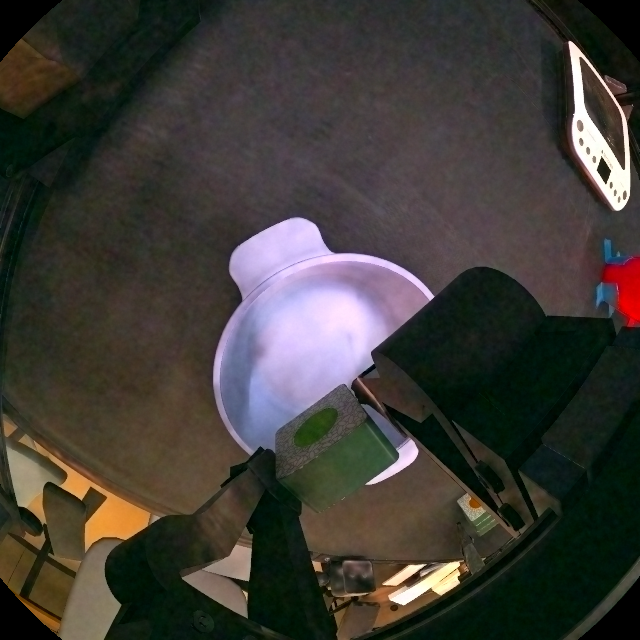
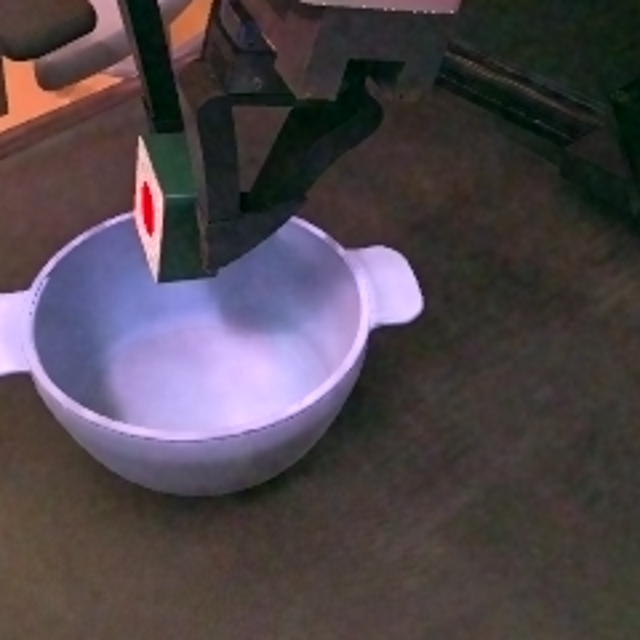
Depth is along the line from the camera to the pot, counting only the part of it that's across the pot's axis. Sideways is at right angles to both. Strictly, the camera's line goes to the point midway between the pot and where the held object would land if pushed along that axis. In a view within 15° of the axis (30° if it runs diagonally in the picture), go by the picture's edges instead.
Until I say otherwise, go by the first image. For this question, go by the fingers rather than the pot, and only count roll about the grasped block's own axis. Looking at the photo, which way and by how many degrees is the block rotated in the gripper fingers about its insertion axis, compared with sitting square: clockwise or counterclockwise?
clockwise, 3°
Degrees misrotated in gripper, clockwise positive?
+3°
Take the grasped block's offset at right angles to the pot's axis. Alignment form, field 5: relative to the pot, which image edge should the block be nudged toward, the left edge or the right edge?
Right edge
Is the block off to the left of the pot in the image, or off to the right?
It's off to the left.
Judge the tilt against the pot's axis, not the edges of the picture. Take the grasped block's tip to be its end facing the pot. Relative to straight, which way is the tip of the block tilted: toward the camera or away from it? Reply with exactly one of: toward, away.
away
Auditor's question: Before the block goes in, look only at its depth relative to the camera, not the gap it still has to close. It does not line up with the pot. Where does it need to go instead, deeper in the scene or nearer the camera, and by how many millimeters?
Nearer the camera, 6 mm
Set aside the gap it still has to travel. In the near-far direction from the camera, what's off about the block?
It's too far from the camera.
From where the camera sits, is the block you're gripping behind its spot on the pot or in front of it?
Behind
